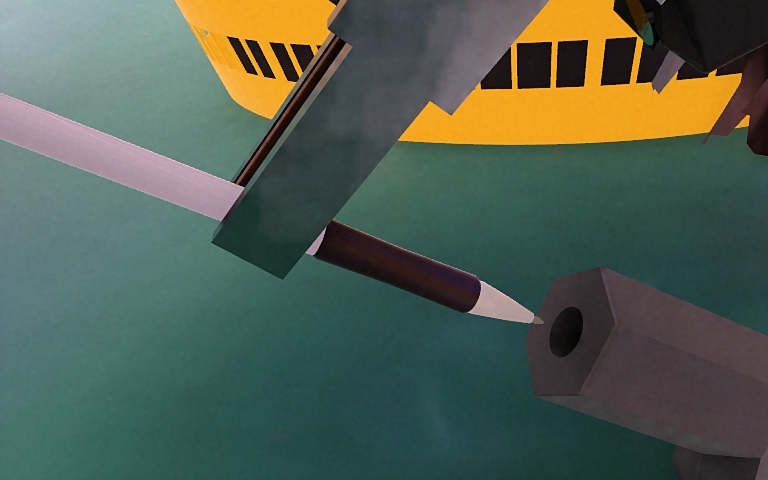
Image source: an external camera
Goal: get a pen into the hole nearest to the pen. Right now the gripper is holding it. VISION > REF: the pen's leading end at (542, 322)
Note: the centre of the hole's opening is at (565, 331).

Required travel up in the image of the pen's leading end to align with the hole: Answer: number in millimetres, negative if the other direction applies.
-0.1
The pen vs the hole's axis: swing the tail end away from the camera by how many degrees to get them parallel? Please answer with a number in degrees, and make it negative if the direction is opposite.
1
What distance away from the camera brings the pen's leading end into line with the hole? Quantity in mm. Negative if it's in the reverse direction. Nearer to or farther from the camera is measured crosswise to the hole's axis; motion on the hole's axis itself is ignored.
-7.2
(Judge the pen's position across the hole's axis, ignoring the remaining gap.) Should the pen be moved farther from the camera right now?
No
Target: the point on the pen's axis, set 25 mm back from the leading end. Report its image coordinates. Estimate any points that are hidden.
(452, 288)
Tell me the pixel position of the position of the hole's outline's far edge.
(551, 326)
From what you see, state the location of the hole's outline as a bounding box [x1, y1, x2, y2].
[549, 306, 582, 357]
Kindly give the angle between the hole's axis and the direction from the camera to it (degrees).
57
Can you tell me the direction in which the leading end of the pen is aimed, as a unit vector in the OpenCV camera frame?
[0.89, 0.35, 0.29]
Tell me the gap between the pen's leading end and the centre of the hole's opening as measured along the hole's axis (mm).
1.9
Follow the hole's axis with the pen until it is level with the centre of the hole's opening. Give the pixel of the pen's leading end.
(549, 325)
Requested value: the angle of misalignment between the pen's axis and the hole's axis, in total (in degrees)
1
